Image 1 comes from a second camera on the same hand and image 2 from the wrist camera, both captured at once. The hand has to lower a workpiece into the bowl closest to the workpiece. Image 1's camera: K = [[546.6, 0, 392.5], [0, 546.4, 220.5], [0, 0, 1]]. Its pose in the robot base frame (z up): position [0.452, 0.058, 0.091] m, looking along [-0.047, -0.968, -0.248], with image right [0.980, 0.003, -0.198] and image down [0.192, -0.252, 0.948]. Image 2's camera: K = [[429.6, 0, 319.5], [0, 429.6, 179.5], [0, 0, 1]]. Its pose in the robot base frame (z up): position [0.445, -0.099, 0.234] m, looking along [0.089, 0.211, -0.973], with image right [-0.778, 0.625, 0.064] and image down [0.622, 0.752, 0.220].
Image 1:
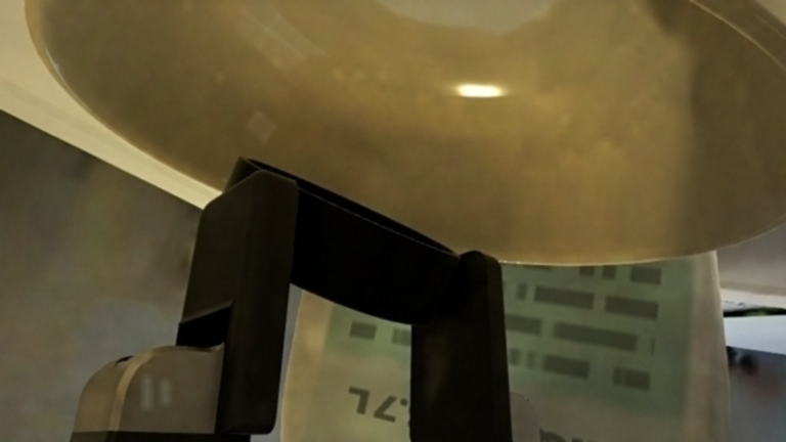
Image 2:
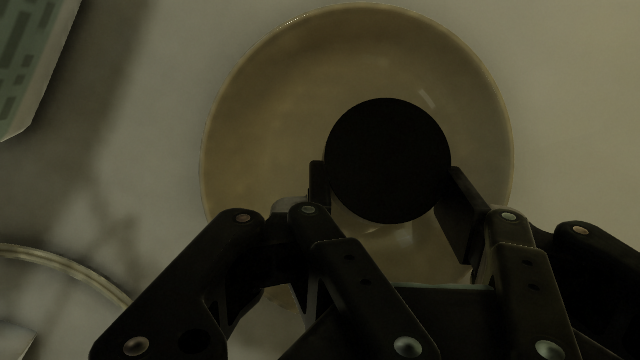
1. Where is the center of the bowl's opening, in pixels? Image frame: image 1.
[403, 173]
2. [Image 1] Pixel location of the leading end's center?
[352, 205]
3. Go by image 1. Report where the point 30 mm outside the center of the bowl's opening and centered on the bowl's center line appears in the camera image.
[374, 316]
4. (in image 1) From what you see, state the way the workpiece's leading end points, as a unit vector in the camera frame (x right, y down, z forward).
[0.42, -0.91, -0.04]
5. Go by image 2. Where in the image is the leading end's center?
[380, 166]
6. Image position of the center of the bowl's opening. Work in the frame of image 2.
[360, 176]
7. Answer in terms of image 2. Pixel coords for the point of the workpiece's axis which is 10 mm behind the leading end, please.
[385, 161]
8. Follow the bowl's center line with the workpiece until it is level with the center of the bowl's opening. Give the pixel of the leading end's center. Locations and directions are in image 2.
[376, 162]
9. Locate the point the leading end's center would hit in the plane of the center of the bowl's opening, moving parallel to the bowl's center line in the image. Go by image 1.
[361, 166]
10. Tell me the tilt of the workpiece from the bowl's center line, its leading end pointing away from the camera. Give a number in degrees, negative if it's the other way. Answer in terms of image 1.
-17
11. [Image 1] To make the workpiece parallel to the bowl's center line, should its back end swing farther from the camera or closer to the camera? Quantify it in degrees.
17 degrees closer
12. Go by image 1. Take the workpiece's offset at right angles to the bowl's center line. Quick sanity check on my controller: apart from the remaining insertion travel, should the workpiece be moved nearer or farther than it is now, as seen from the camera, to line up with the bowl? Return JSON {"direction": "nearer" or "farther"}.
{"direction": "nearer"}
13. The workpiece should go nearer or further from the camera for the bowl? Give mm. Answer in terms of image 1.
Nearer, 1.3 mm.
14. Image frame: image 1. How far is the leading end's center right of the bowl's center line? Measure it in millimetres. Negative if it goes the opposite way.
-8.9
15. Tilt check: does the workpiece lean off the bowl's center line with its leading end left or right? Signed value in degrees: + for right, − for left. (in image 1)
12
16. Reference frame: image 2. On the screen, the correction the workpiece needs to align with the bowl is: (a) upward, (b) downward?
(b) downward
